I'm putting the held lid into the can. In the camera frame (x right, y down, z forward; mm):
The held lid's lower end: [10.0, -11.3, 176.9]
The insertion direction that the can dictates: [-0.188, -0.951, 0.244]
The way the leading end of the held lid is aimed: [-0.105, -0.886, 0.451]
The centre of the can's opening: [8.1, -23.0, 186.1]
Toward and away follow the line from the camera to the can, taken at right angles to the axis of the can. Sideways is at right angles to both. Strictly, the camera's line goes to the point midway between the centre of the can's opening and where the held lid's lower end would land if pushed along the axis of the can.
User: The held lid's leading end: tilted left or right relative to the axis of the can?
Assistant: Right
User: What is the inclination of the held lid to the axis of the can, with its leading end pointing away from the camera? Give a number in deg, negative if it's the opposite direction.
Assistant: 13
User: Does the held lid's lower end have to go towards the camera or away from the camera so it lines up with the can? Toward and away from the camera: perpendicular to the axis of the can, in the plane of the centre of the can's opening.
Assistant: Away
